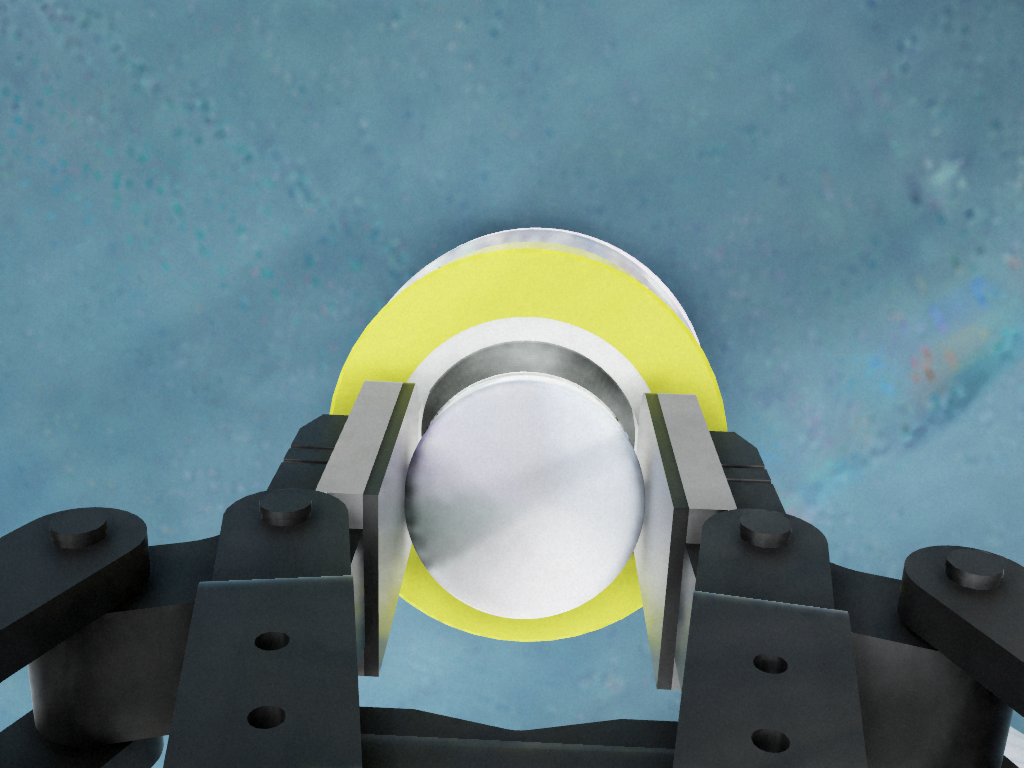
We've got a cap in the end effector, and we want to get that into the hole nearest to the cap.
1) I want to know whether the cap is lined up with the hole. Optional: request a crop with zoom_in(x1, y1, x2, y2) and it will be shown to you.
zoom_in(290, 160, 790, 660)
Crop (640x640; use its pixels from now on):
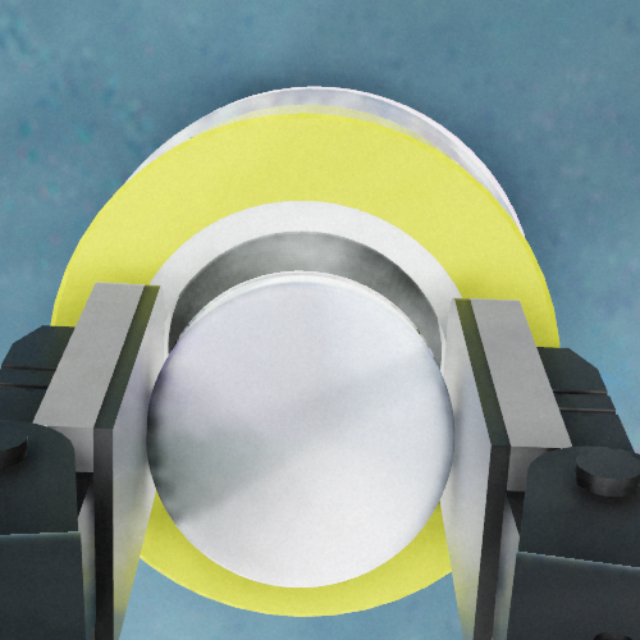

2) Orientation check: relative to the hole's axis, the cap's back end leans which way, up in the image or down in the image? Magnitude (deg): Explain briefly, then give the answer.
Leading end at (302, 405)
10 mm back along its center line: (300, 421)
If it were straight, that would be at (299, 428)
The difference has a component of 6.7 px up in the image
At about 9.57 px/mm, that's 6.7 / 9.57 = 0.7 mm
Its back end leans asin(0.7 / 10) = 4° that way, so its leading end points down in the image
=> up, 4°

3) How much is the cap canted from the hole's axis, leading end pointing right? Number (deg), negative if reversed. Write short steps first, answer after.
Leading end at (302, 405)
10 mm back along its center line: (300, 421)
If it were straight, that would be at (299, 428)
The difference has a component of 0.7 px right
At about 9.81 px/mm, that's 0.7 / 9.81 = 0.1 mm
Its back end leans asin(0.1 / 10) = 1° that way, so its leading end points left
=> -1

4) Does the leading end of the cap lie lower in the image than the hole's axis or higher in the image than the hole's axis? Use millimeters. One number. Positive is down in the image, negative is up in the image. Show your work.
Leading end at (302, 405), hole at (302, 372)
Gap along the axis ≈ 2.1 mm
Pushed straight in, it lands at (302, 401)
Its miss has a component of 29.0 px down in the image
Scale that way ≈ 8.93 px/mm
Offset = 29.0 / 8.93 = 3.2 mm
=> 3.2

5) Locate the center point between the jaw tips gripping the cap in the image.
(301, 402)

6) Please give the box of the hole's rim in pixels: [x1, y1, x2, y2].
[157, 231, 448, 510]

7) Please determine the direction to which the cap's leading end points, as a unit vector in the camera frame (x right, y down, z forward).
[0.02, -0.08, 1.00]

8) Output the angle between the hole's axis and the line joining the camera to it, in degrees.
12°
